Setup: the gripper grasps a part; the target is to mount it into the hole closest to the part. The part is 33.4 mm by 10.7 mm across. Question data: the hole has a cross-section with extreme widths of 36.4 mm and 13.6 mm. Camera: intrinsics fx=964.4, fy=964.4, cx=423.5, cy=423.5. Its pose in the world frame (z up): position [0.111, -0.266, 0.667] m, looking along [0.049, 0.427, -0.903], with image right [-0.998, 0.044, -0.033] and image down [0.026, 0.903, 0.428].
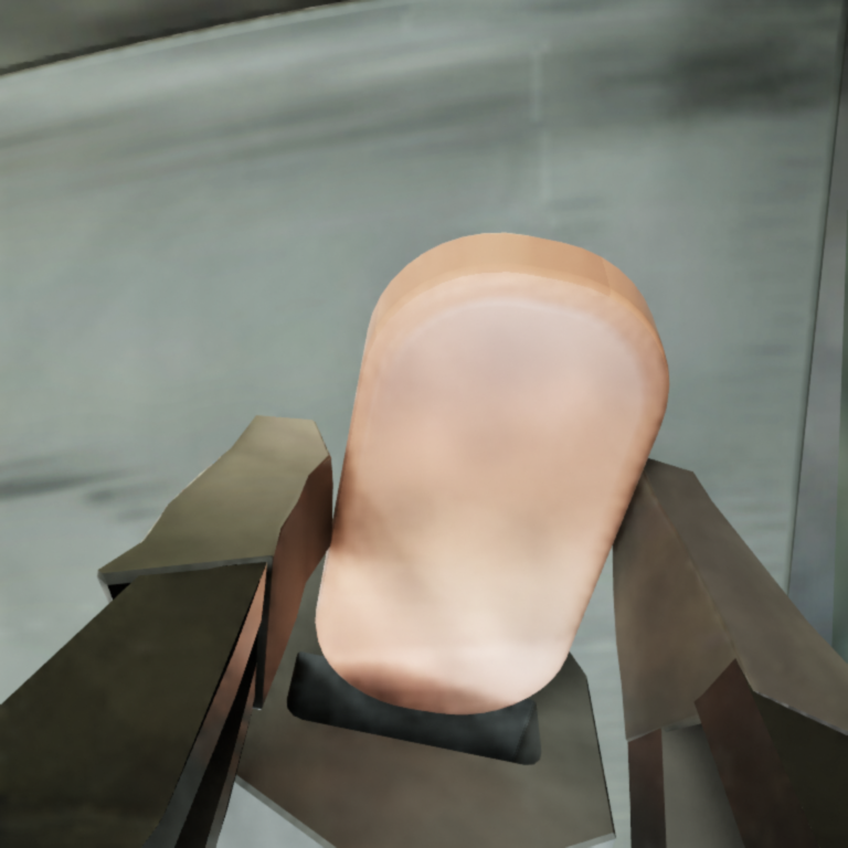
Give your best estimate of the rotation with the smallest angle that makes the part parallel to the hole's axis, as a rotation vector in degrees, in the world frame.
[8, -2, -2]

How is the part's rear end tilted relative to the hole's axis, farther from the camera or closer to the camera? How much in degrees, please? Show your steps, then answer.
If it were straight, the part would be seen about 50° from end-on
It's seen about 41° from end-on
Its rear end leans 50 - 41 = 9° closer to the camera, so its leading end points farther from the camera
So: closer, 9 deg

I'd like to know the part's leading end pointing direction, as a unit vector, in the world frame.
[0.24, 0.96, -0.15]

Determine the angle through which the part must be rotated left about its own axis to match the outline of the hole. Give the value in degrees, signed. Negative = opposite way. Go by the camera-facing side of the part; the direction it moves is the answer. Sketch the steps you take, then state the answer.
Across its leading end, its midline runs from [364, 677] to [480, 696]
Matched to the hole, that would run from [364, 676] to [480, 697]
So it's rolled about 2° right
So: +2

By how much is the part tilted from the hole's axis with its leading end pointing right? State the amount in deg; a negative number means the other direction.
0

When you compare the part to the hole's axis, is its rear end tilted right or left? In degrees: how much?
0 deg

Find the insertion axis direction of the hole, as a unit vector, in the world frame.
[0.27, 0.96, 0.00]

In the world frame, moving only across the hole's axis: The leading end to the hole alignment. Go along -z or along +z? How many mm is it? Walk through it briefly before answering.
Move right ≈ 0.0 mm, along [-0.95, 0.27, 0.16]
Move farther from the camera ≈ -0.4 mm, along [-0.16, 0.04, -0.99]
z: 0.0 × 0.16 + -0.4 × -0.99 = 0.4 mm
So: +z, 0.4 mm
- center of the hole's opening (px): [416, 707]
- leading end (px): [422, 686]
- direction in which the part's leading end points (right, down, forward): [-0.19, 0.81, 0.56]
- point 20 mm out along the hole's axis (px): [450, 595]
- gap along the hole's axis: 3.5 mm
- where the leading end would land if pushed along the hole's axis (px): [417, 705]
